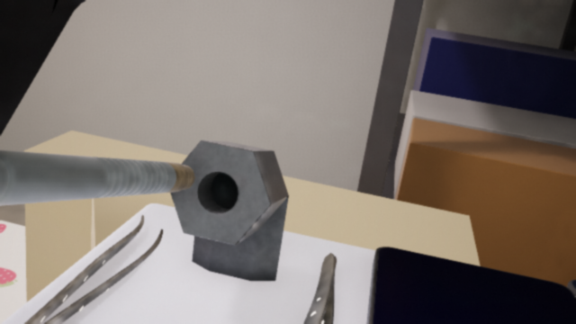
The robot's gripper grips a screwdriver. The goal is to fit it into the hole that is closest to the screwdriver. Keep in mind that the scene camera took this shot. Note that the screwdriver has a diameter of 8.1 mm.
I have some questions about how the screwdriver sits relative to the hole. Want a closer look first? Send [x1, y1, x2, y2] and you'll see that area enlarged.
[120, 120, 260, 260]
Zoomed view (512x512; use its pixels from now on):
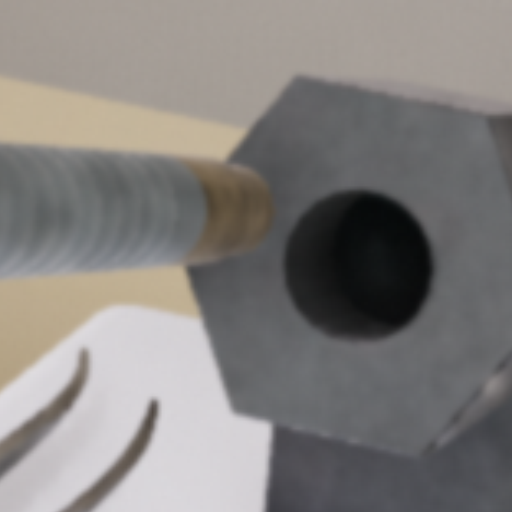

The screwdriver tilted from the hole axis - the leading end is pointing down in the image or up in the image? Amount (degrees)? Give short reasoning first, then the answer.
Leading end at (236, 210)
30 mm back along its center line: (82, 210)
If it were straight, that would be at (81, 231)
The difference has a component of 20.4 px up in the image
At about 15.33 px/mm, that's 20.4 / 15.33 = 1.3 mm
Its rear end leans asin(1.3 / 30) = 2° that way, so its leading end points down in the image
Final answer: 2° down

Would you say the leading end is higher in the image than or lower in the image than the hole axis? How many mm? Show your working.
Leading end at (236, 210), hole at (357, 266)
Gap along the axis ≈ 16.2 mm
Pushed straight in, it lands at (298, 201)
Its miss has a component of 75.4 px up in the image
Scale that way ≈ 11.44 px/mm
Offset = 75.4 / 11.44 = 6.6 mm
Final answer: 6.6 mm higher

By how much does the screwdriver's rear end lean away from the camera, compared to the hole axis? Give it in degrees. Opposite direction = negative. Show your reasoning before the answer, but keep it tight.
If it were straight, the screwdriver would be seen about 20° from end-on
It's seen about 19° from end-on
Its rear end leans 20 - 19 = 1° towards the camera, so its leading end points away from the camera
Final answer: -1

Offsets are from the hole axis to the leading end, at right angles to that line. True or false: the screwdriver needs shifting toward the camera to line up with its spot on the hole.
True

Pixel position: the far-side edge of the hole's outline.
(284, 280)

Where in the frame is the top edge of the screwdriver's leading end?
(228, 165)

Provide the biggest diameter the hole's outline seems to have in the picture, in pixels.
153

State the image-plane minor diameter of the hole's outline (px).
147

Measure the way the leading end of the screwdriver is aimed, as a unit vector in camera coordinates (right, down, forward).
[0.15, 0.03, 0.99]
